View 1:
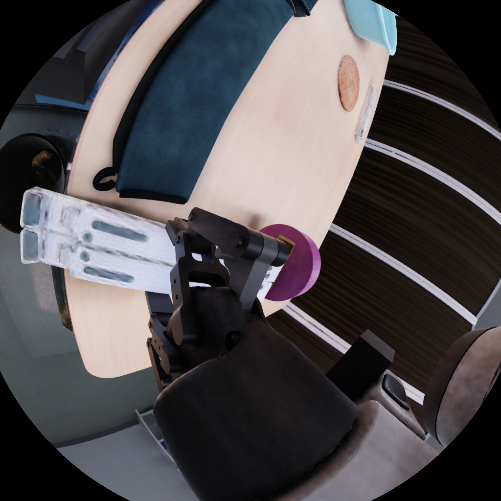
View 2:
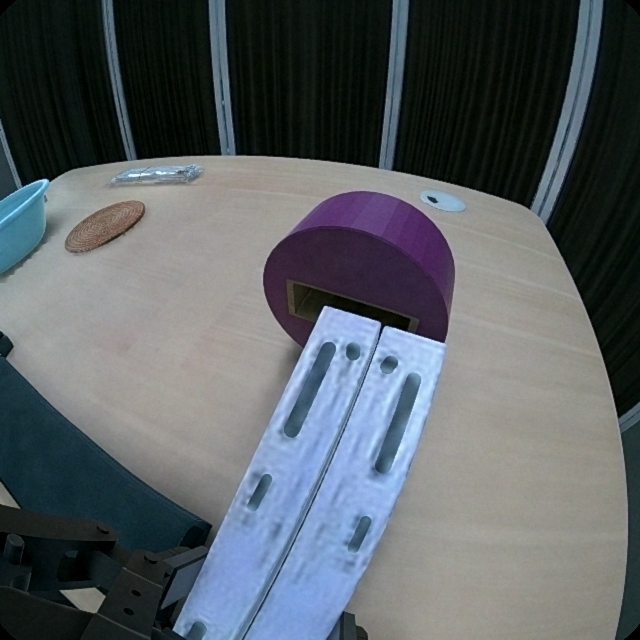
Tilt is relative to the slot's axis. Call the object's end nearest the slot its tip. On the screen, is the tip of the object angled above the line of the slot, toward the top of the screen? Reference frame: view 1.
No
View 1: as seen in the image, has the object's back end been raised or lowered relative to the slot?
it's been raised.
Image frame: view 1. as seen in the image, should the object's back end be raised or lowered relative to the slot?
it should be lowered.
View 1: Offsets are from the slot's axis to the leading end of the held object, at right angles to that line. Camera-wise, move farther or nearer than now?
Nearer
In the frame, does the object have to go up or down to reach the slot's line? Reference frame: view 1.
It has to go up in the frame.
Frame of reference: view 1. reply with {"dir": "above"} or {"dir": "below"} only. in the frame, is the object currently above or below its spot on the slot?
{"dir": "below"}
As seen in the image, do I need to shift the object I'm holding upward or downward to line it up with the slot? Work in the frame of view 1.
upward
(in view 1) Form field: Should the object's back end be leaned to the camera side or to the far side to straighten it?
The back end should be leaned 13° to the camera side.
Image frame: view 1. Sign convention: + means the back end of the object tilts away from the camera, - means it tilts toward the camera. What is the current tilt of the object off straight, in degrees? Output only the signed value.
+13
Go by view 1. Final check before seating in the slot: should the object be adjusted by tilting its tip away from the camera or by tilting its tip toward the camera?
It should be adjusted by tilting its tip 13° away from the camera.
